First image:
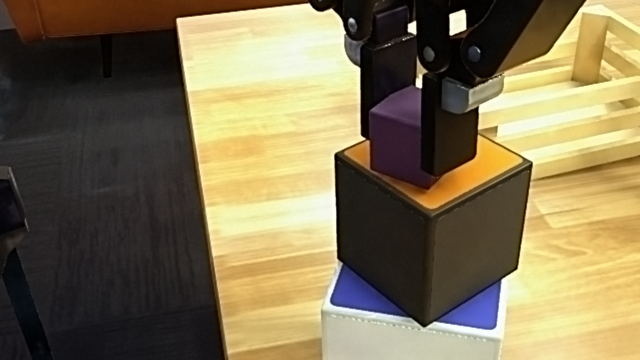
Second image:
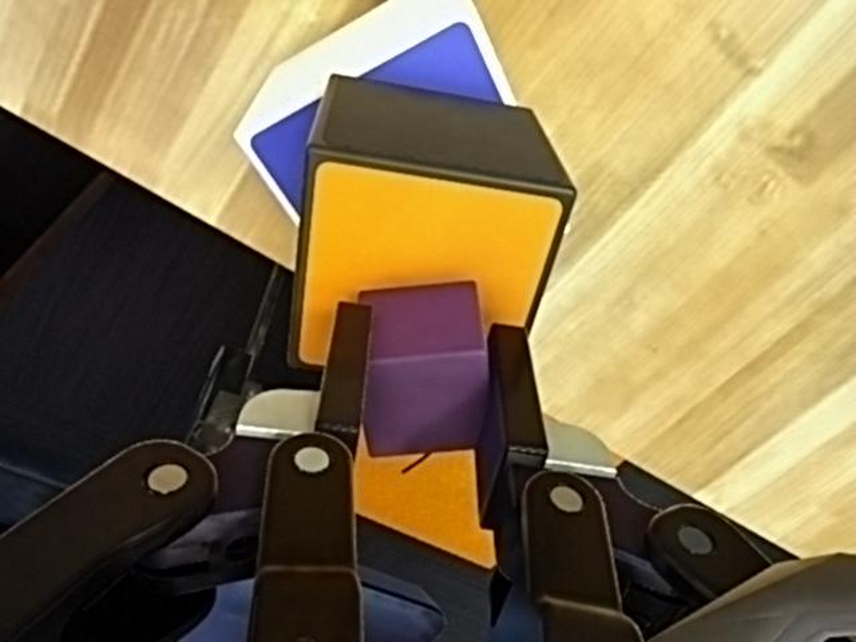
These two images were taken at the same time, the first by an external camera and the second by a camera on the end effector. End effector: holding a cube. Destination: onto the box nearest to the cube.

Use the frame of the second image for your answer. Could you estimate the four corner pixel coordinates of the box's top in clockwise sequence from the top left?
(305, 145), (581, 191), (511, 396), (286, 369)

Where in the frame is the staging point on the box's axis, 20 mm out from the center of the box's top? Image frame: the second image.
(425, 343)

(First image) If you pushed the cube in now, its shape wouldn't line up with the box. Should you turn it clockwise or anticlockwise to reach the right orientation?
Turn it clockwise.

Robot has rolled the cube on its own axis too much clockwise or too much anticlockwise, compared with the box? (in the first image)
anticlockwise

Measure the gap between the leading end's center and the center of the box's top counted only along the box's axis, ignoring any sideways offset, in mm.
1.5 mm

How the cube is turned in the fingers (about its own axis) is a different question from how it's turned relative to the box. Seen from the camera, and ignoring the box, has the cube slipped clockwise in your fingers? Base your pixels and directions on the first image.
No

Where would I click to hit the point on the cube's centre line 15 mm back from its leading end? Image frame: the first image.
(416, 129)

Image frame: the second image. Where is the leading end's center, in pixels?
(422, 331)

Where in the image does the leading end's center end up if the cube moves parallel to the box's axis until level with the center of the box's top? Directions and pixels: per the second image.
(422, 327)

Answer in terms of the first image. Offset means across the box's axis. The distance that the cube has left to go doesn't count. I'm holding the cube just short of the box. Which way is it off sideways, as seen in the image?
Left.

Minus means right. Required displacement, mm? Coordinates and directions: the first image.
-5.9 mm

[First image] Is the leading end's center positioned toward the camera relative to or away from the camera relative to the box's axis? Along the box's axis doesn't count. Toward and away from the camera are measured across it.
toward

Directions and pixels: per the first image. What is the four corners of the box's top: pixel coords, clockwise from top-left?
(332, 151), (433, 106), (535, 160), (430, 216)

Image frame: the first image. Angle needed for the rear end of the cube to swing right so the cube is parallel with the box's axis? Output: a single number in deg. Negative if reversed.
+1

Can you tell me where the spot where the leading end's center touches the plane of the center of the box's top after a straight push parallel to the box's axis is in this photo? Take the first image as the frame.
(415, 168)

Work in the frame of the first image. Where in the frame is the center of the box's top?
(432, 156)

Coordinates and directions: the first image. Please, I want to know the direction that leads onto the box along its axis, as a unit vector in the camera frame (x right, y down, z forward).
[0.03, 0.82, 0.57]

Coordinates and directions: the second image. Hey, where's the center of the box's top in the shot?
(421, 287)

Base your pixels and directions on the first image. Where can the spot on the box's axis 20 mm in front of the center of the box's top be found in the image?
(434, 110)

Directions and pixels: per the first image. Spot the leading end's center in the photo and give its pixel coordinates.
(415, 164)

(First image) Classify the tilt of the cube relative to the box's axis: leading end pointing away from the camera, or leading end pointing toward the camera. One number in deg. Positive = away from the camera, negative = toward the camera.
0
